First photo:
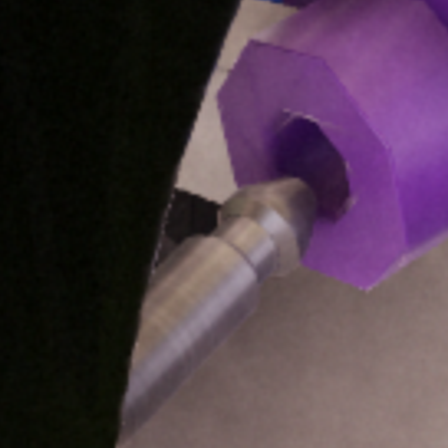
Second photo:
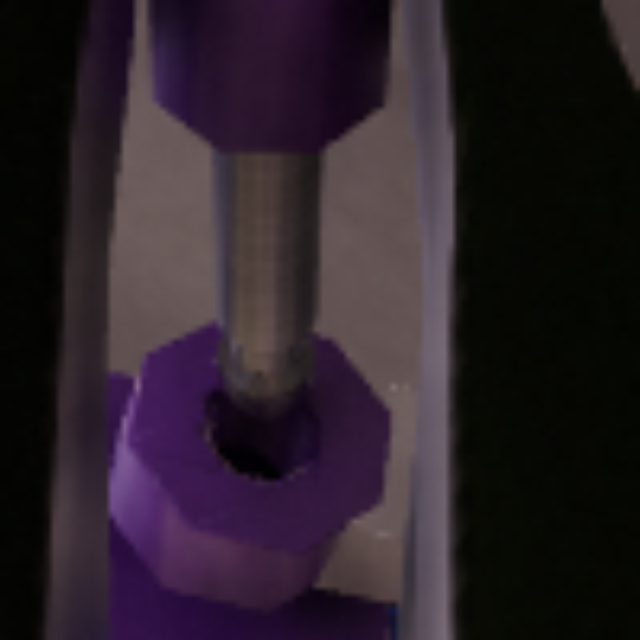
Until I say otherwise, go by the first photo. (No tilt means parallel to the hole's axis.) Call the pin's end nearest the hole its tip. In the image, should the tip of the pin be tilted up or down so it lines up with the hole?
down

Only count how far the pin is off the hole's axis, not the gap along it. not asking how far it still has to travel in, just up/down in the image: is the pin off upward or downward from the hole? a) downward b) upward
a

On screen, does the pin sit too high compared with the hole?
No

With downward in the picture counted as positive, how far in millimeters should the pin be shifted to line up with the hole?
-1.7 mm

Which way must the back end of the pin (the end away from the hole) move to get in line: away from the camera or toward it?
Away from the camera
